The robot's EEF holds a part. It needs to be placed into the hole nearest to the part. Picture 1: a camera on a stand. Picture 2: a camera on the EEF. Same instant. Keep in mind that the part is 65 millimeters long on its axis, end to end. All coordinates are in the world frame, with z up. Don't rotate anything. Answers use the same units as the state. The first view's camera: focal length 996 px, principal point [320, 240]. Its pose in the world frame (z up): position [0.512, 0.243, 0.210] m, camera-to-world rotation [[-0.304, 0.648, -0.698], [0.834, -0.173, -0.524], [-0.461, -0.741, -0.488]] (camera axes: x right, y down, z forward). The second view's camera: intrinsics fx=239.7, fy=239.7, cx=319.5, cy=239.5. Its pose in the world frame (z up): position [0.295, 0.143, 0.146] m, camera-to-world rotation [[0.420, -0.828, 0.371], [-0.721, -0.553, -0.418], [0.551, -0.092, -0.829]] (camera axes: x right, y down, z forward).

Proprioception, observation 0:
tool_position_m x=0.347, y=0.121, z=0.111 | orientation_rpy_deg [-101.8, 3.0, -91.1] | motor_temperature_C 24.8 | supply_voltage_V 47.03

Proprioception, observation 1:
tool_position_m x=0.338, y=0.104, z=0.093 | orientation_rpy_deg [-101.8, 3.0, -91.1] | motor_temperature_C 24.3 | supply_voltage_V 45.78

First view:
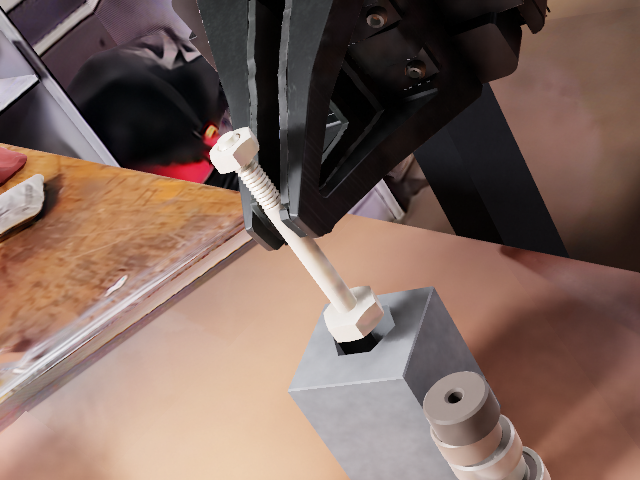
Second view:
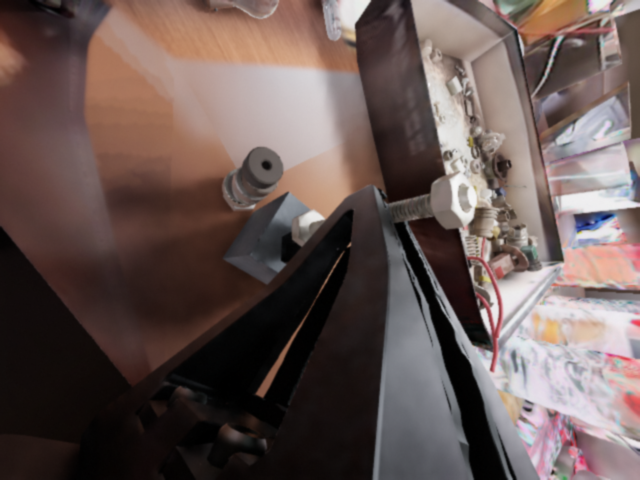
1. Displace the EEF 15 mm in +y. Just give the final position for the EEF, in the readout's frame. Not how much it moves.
x=0.338, y=0.119, z=0.093

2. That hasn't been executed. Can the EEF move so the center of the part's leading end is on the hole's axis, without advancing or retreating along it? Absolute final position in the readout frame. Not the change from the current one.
x=0.332, y=0.099, z=0.093
